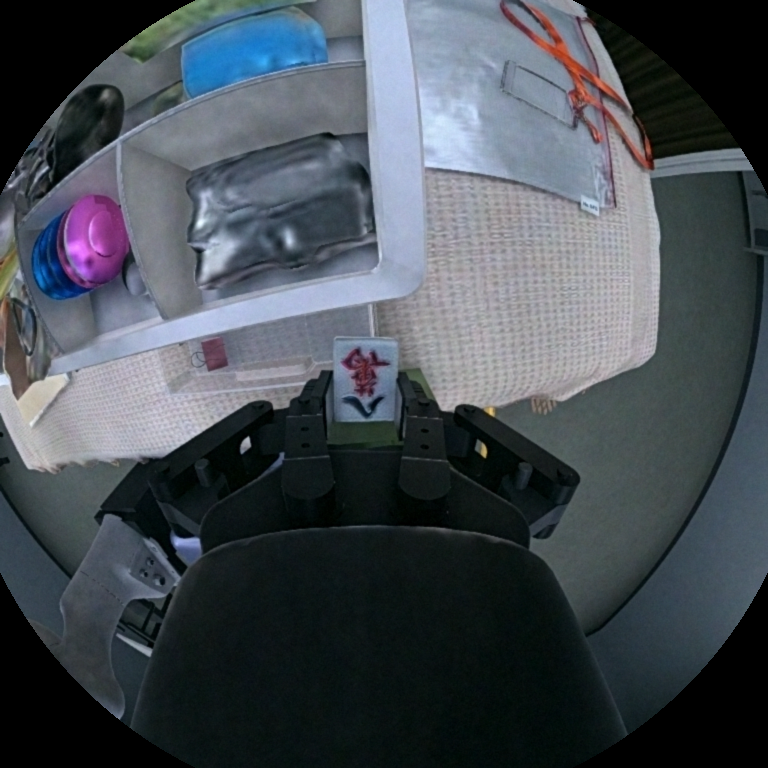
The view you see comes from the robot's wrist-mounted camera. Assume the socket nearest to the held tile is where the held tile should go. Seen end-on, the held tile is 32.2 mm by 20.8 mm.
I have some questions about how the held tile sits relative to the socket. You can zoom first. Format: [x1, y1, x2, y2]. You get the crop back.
[250, 300, 460, 510]
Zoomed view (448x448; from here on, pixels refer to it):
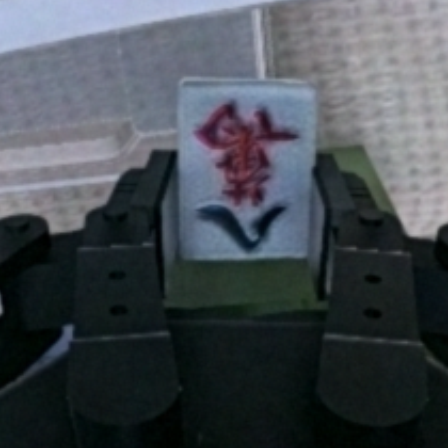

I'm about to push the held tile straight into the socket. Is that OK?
No. Swing the held tile's rear end 8° left and 11° towards the camera, pivoting on its leading end. Twist it 7° clockwise, as seen from its rear end. Then guide it straight in.

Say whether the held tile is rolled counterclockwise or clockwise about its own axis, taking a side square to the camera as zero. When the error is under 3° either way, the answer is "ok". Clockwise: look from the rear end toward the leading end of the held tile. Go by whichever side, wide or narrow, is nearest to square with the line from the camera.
Counterclockwise

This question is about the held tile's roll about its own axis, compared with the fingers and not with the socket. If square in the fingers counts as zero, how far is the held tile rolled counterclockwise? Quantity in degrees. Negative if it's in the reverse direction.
6
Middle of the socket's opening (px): [250, 325]
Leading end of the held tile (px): [241, 248]
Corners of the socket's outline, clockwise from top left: [193, 307], [307, 298], [314, 343], [188, 353]
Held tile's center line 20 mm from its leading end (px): [243, 170]
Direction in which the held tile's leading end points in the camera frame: [-0.03, 0.98, 0.19]
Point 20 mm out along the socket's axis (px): [242, 262]

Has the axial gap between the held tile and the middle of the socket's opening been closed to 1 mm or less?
No
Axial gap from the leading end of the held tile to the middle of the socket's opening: 24.1 mm
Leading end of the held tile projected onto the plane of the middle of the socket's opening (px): [251, 324]
